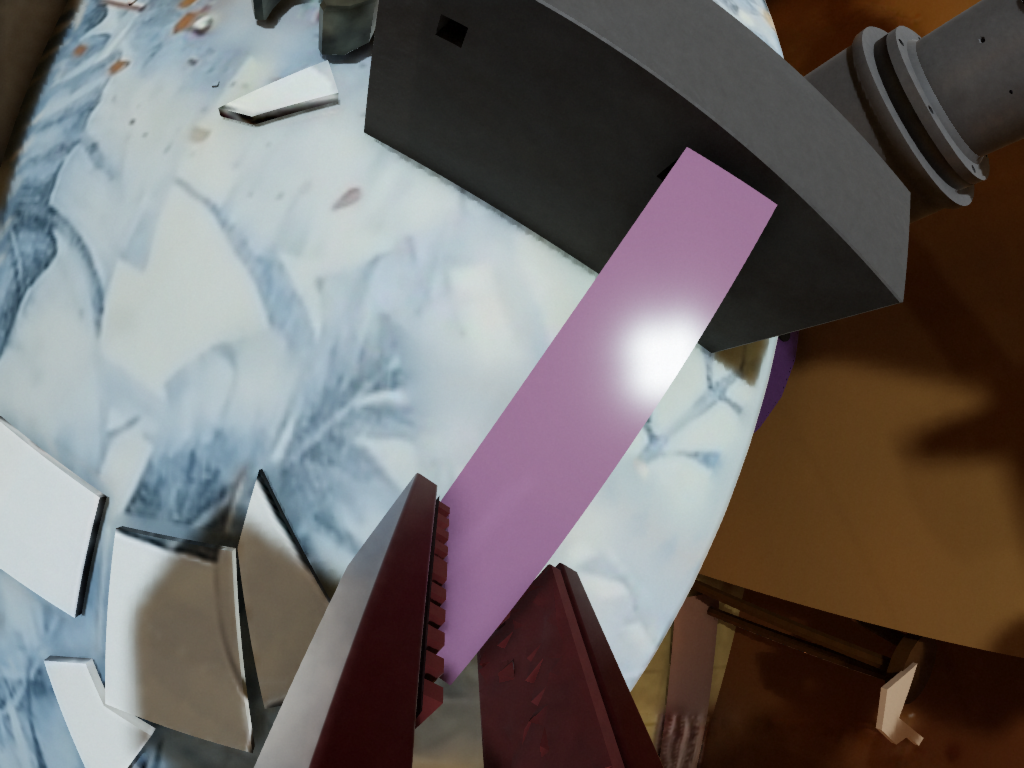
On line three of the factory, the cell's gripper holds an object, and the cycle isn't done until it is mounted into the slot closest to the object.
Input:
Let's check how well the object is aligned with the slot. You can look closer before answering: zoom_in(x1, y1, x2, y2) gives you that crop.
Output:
zoom_in(340, 0, 930, 590)
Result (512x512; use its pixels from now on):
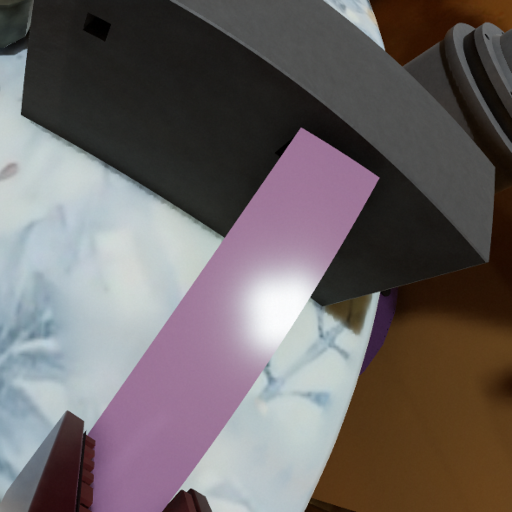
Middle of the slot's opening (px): (321, 173)

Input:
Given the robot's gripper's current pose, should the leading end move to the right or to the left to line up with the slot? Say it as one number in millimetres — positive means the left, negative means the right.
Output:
2.4

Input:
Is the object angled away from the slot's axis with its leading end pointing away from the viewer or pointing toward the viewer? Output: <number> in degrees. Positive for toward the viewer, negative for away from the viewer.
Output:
10

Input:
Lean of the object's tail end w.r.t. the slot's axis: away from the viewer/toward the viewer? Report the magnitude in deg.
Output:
Away, 10°
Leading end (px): (337, 157)
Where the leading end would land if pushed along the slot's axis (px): (344, 137)
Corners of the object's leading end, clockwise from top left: (301, 127), (379, 177), (371, 187), (296, 139)
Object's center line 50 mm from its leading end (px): (211, 351)

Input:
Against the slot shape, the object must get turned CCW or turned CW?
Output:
CW

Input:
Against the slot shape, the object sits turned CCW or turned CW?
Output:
CCW
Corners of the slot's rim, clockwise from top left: (274, 152), (294, 136), (366, 195), (343, 206)

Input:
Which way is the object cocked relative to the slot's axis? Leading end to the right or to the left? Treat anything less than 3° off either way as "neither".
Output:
Right

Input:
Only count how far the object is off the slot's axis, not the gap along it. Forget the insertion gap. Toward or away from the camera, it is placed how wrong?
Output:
Too much toward the camera

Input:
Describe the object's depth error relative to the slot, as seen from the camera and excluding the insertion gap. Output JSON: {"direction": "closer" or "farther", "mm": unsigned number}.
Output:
{"direction": "closer", "mm": 14.7}
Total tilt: 14°
